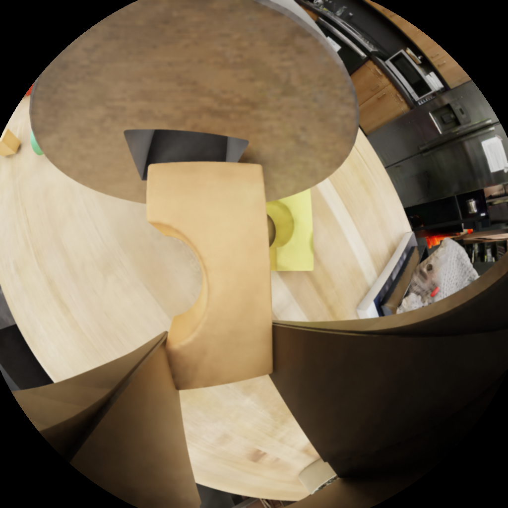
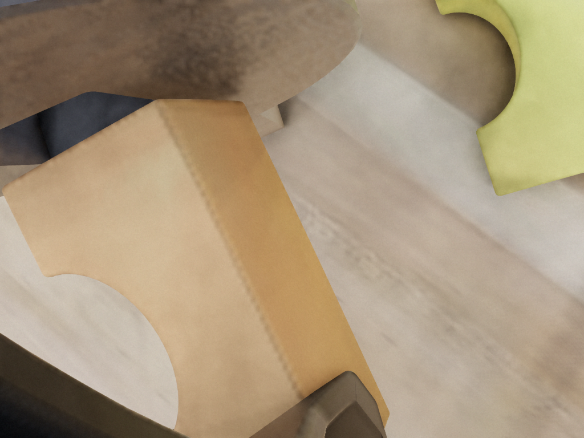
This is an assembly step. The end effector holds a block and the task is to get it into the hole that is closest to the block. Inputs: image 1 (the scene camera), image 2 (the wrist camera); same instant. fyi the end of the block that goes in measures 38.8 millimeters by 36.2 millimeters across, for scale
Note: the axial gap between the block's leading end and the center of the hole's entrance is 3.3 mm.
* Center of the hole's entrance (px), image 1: [183, 161]
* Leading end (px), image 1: [203, 179]
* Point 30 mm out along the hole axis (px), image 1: [175, 241]
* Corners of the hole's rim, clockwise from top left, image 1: [122, 129], [250, 140], [224, 185], [141, 180]
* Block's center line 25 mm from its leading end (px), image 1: [205, 240]
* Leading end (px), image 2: [128, 136]
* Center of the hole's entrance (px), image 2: [66, 134]
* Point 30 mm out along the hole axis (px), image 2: [114, 282]
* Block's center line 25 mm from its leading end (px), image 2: [182, 249]
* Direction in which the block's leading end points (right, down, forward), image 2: [-0.42, -0.91, -0.06]
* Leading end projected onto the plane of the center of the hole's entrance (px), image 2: [123, 121]
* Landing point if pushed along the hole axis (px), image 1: [204, 172]
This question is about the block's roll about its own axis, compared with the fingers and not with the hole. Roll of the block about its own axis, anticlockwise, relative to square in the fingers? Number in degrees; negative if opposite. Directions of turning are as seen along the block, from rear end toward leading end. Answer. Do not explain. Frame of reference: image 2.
+2.8
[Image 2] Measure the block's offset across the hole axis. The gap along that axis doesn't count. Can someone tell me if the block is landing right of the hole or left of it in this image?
It's landing right of it.
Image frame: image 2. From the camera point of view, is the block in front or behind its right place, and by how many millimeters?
Behind, 1.2 mm
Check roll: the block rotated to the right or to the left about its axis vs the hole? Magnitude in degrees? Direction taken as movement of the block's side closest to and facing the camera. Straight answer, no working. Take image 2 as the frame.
2.4° left
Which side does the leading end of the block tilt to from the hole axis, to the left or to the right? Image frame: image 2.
Left
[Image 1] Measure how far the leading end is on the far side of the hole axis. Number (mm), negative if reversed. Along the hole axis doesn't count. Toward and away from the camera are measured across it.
+7.3
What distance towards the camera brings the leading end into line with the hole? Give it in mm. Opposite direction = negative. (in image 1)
+7.3
